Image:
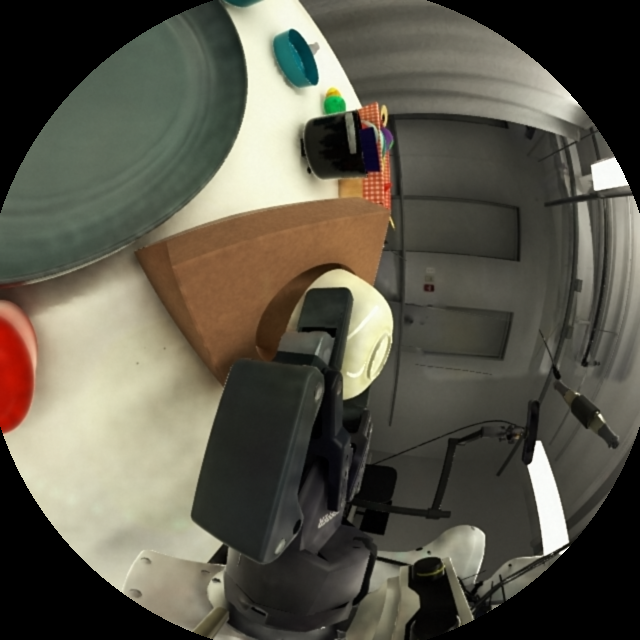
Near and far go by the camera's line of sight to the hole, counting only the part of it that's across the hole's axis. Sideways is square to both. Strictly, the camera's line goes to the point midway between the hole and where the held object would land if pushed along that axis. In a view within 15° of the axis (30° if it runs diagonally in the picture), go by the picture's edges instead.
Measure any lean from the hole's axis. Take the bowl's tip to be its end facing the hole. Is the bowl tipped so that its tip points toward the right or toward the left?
Its tip points toward the left.
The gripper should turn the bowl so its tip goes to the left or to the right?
So the tip goes to the right.
